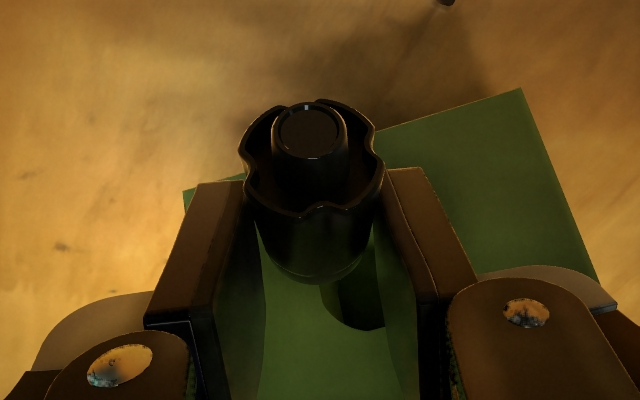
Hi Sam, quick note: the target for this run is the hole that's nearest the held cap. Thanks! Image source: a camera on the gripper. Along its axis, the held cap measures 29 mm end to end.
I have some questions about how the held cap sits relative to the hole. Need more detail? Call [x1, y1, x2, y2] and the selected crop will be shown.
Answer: [110, 40, 470, 400]
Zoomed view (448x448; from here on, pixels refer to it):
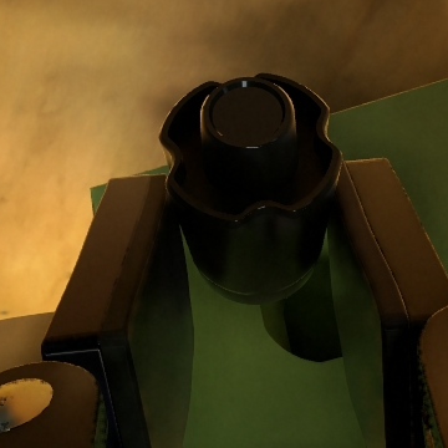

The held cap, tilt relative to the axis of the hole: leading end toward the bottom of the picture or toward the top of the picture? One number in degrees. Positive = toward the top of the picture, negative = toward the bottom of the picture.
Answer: -8

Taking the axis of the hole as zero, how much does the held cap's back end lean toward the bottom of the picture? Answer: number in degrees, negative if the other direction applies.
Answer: -8

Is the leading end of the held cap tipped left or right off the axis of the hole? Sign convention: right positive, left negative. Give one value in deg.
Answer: -13

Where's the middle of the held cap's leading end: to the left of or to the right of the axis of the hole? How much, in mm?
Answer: left, 6.6 mm

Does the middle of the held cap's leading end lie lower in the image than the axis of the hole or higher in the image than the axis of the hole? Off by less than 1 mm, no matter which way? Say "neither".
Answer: higher
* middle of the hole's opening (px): (327, 286)
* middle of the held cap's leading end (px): (256, 248)
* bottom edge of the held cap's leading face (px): (255, 306)
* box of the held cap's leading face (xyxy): [194, 195, 318, 306]
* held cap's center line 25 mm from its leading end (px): (248, 133)
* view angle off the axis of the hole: 19°
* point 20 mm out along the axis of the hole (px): (297, 238)
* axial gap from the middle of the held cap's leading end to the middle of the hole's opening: 13.4 mm
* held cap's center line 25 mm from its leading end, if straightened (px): (190, 166)
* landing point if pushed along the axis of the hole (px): (281, 279)
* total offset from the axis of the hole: 6.8 mm
